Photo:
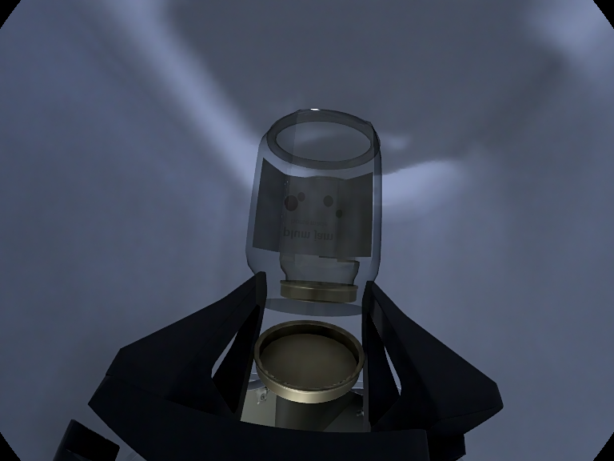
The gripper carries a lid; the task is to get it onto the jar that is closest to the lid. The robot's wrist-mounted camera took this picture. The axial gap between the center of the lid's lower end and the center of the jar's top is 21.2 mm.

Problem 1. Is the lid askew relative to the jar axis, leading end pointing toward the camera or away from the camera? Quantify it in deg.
toward, 22°
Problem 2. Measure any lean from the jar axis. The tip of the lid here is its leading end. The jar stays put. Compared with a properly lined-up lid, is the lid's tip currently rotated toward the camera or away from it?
The tip is rotated 22° toward the camera.
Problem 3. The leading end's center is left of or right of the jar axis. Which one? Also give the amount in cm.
0.0 cm
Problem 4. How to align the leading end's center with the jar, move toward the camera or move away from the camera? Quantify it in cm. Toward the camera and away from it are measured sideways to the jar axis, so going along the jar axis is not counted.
Can't tell exactly from this view: somewhere between 2.3 cm toward and 1.2 cm toward. A closer look or another angle would help.
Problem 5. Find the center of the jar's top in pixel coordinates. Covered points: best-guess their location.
(312, 305)
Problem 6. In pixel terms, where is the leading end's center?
(309, 349)
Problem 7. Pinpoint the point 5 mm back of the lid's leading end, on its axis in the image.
(308, 357)
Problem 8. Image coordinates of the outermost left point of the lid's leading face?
(254, 342)
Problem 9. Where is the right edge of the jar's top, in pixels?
(367, 308)
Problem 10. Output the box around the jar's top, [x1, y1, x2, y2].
[255, 298, 368, 316]
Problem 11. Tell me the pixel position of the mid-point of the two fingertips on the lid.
(315, 286)
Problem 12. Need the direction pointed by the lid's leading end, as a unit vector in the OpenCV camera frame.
[0.06, -0.97, -0.22]
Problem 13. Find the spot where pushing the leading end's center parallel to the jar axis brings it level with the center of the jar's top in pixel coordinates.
(313, 301)
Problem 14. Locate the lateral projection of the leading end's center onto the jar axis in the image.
(307, 359)
